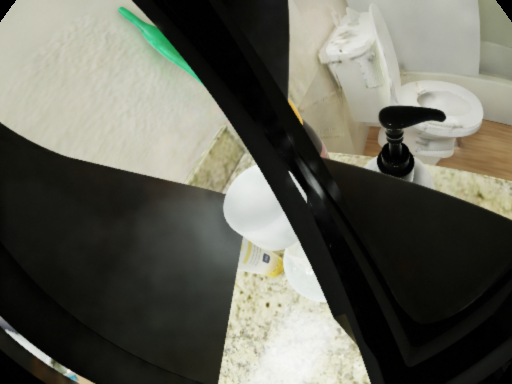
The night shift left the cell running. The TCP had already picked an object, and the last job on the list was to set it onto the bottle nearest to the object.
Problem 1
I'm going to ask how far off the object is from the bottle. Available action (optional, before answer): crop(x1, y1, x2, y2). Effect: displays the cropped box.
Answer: crop(230, 160, 370, 300)
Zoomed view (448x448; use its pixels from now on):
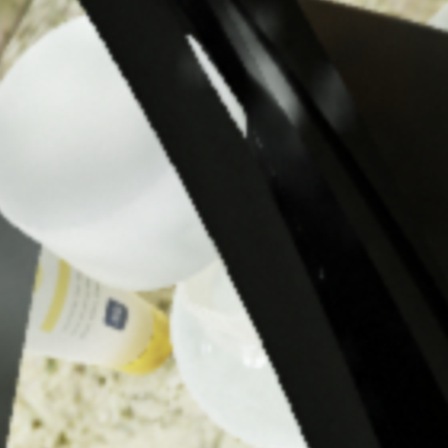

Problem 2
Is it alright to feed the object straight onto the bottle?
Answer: Yes. It's lined up and straight, so slide it straight on.
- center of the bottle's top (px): (232, 256)
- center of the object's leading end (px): (154, 182)
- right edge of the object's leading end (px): (262, 152)
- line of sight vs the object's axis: 37 degrees
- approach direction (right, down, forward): [0.51, 0.50, 0.70]
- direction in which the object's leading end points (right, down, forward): [0.50, 0.51, 0.70]
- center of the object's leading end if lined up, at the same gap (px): (151, 179)
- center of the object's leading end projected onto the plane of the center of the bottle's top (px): (235, 258)
